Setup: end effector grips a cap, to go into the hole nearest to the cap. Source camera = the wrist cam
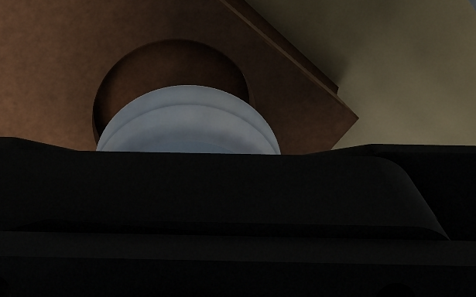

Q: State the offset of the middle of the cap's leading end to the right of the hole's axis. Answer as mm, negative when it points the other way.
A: 0

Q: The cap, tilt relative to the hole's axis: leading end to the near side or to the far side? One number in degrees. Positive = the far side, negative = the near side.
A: -8.9

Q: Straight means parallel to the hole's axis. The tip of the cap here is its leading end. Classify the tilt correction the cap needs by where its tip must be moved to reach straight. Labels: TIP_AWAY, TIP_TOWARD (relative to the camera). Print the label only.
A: TIP_AWAY

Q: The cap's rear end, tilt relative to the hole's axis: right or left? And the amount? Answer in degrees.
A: left, 6.9°

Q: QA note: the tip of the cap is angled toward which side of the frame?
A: Right

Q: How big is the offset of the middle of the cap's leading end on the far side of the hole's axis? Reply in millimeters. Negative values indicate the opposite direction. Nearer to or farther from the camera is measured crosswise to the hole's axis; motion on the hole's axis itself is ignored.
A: 0
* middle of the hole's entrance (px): (174, 120)
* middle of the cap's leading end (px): (187, 169)
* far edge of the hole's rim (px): (192, 194)
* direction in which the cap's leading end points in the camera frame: [0.02, -0.45, 0.89]
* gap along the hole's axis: 38 mm
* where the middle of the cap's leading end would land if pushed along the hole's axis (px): (175, 120)
